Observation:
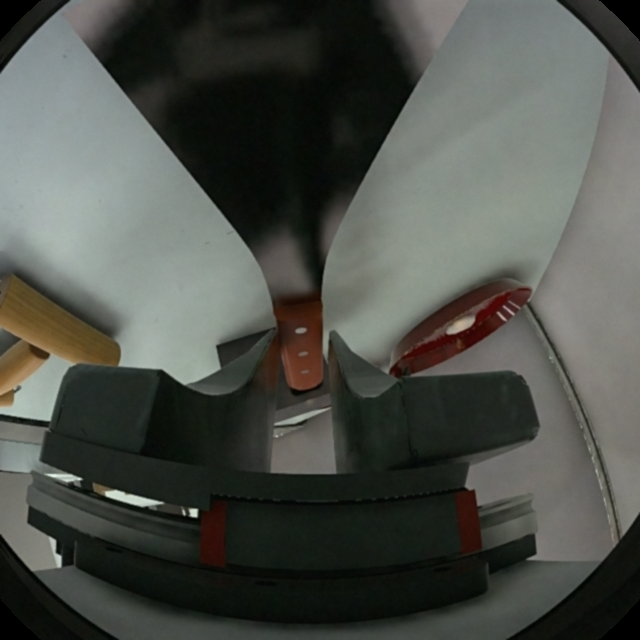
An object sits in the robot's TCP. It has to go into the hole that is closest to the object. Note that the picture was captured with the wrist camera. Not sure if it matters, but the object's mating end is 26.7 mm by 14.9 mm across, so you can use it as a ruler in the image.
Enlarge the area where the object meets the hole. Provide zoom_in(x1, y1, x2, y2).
zoom_in(260, 320, 360, 420)
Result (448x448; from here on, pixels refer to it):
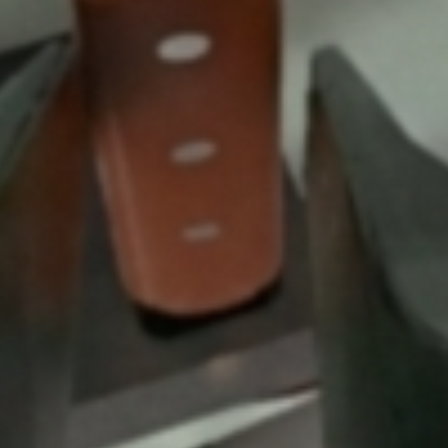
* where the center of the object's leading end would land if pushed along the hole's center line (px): [204, 300]
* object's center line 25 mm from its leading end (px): [196, 223]
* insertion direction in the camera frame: [-0.02, 0.47, 0.88]
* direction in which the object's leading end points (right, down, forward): [-0.02, 0.48, 0.88]
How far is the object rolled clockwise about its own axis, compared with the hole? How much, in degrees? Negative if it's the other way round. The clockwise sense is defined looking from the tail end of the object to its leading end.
9
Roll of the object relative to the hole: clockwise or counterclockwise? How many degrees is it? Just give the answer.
9° clockwise
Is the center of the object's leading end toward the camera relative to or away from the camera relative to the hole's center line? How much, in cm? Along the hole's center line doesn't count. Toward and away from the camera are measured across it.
0.36 cm toward
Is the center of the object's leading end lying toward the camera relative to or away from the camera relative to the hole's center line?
toward
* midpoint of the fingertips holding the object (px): [182, 34]
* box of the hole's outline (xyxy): [125, 225, 282, 339]
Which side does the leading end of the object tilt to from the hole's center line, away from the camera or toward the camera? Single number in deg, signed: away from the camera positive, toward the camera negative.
-1
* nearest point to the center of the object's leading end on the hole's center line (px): [200, 250]
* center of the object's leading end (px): [201, 269]
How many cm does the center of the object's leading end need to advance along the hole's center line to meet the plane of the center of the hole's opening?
Hard to tell from this far: about 0.20 to 2.80 cm. A closer look would settle it.
